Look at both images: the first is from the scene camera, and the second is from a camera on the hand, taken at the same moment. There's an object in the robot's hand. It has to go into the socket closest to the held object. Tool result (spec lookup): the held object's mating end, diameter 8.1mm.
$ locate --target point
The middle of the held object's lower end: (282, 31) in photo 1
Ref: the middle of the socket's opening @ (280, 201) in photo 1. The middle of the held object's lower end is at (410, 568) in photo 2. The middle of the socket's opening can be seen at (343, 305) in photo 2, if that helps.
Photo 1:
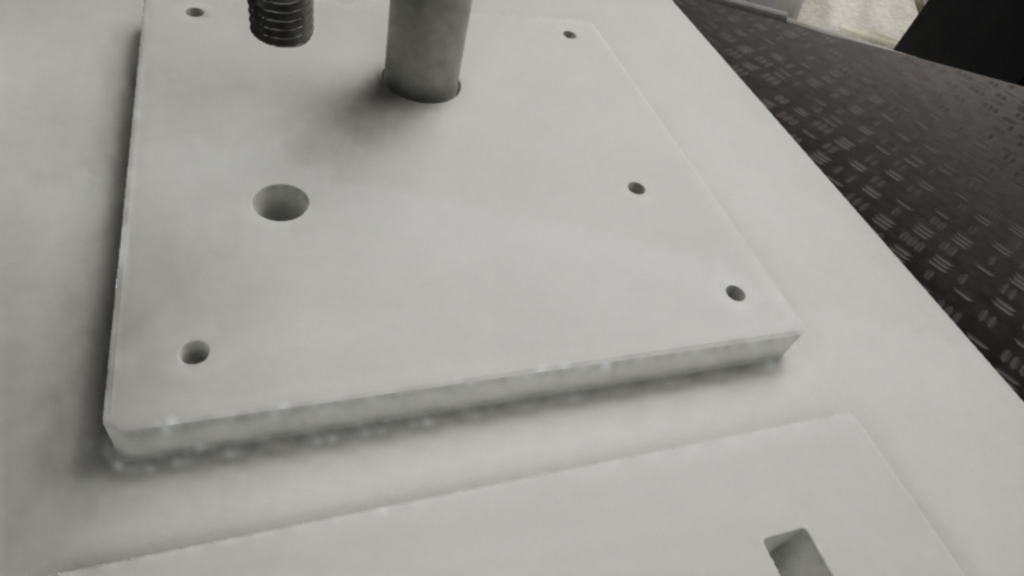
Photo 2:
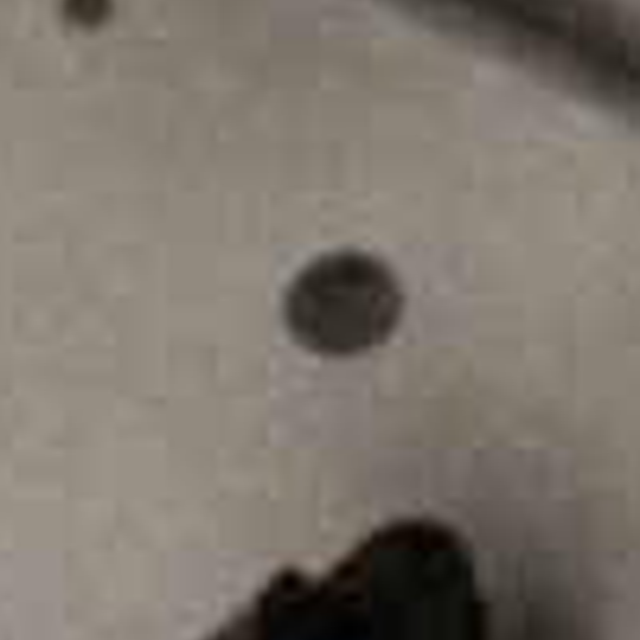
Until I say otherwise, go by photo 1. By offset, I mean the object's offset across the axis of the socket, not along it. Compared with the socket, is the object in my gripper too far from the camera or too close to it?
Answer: It's too far from the camera.
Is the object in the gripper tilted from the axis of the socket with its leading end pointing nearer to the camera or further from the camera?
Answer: further
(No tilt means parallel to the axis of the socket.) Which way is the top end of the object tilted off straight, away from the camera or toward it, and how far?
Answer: Toward the camera, 7 degrees
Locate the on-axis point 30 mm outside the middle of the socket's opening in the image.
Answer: (269, 35)
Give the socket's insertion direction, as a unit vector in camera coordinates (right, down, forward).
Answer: [-0.22, 0.64, 0.73]
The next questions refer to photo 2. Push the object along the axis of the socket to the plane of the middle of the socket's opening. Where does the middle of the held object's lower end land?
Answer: (350, 331)
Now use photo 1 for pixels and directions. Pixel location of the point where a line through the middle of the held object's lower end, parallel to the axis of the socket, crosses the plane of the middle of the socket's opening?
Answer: (291, 194)
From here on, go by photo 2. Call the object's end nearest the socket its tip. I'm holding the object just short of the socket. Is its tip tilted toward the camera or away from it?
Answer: Away from the camera.
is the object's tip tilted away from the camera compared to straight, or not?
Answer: yes
